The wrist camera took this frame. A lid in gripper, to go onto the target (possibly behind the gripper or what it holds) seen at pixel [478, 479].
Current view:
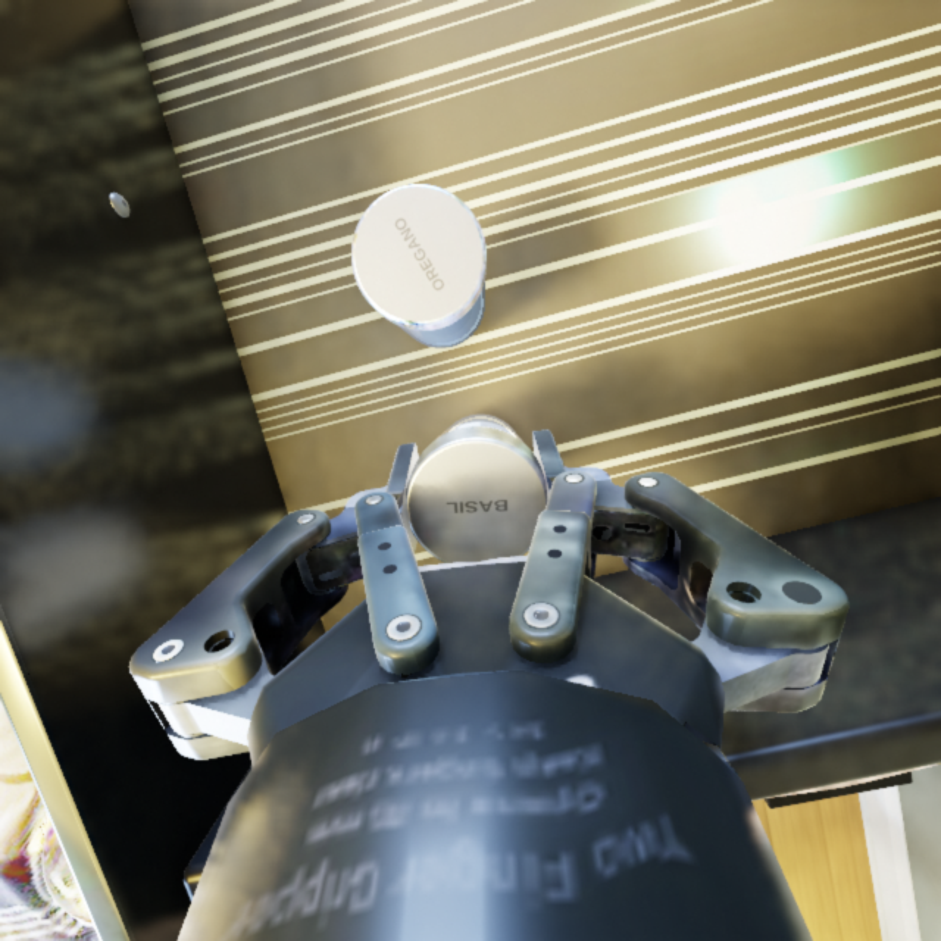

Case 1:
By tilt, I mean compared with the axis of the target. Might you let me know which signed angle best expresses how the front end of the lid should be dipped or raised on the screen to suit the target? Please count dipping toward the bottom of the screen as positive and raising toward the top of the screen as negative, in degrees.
+12°
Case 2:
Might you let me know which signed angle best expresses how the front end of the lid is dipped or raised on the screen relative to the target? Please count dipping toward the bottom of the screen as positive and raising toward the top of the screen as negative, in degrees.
-12°
